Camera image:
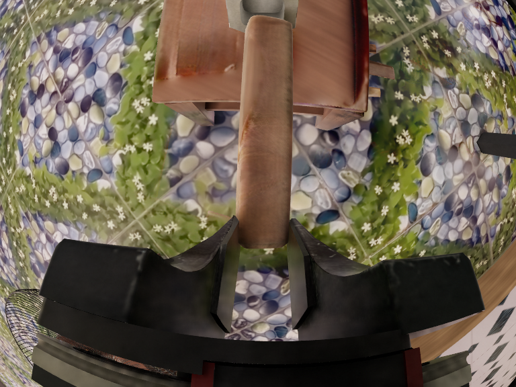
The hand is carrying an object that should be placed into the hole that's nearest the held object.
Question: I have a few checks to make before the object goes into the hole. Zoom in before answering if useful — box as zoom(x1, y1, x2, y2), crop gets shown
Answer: zoom(110, 0, 360, 250)
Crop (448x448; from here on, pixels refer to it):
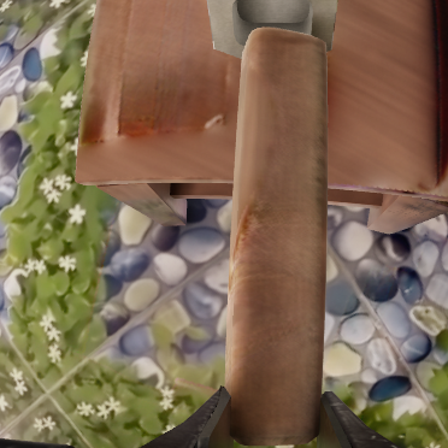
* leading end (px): [283, 45]
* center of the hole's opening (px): [272, 22]
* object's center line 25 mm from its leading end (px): [282, 95]
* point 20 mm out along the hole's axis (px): [271, 51]
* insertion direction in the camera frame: [0.03, -0.98, 0.22]
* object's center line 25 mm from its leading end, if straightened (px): [283, 86]
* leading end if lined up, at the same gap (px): [272, 34]
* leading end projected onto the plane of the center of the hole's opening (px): [283, 34]
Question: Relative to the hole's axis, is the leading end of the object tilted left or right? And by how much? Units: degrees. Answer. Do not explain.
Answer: 0°
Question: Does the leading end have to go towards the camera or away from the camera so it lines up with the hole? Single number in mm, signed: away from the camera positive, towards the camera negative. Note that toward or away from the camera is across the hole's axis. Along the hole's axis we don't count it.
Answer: -6.0
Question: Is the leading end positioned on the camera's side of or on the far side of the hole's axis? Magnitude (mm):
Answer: 6.0 mm to the far side
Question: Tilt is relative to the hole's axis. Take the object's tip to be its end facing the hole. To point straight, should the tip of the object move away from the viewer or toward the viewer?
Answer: away
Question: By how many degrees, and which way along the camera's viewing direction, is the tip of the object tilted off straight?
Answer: 13° toward the camera
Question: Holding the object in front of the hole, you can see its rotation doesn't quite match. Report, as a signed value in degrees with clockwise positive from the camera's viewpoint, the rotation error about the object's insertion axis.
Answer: +16 degrees
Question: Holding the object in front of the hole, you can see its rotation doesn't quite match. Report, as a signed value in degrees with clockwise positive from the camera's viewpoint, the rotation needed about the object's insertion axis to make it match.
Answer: -16 degrees
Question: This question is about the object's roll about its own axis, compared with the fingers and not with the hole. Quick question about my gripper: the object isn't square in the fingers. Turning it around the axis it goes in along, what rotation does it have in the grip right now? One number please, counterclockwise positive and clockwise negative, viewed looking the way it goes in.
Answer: -15°
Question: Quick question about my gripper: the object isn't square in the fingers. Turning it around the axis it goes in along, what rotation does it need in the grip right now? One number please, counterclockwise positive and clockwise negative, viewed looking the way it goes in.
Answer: 15°
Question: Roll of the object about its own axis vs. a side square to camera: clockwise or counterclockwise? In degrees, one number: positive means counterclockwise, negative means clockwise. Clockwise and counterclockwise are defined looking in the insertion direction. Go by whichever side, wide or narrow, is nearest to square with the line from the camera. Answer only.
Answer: -16
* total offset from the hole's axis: 7.4 mm
